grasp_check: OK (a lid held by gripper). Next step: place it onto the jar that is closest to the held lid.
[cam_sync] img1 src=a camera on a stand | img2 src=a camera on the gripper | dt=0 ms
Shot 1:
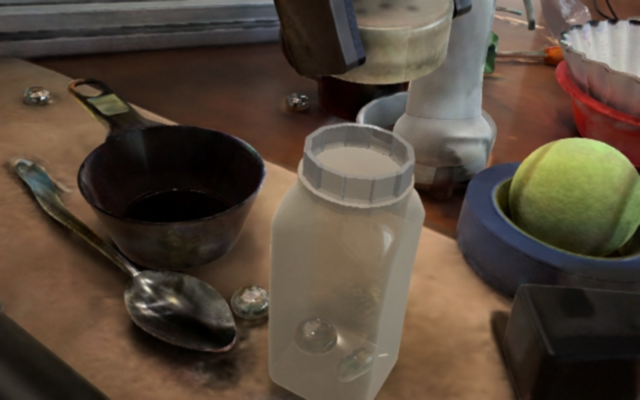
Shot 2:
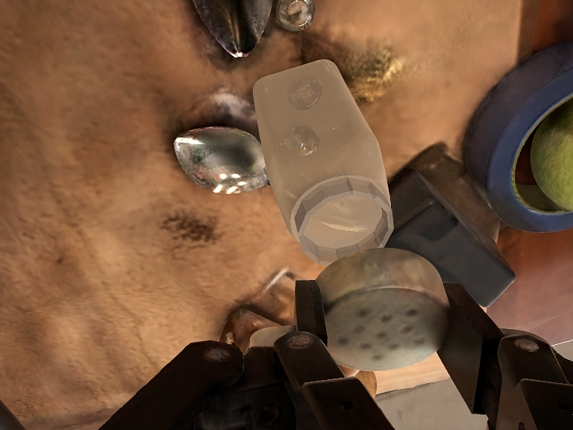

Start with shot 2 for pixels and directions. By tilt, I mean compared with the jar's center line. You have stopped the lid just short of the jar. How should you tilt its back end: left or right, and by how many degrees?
Right, 7°
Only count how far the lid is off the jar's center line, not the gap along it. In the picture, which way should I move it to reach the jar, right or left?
left
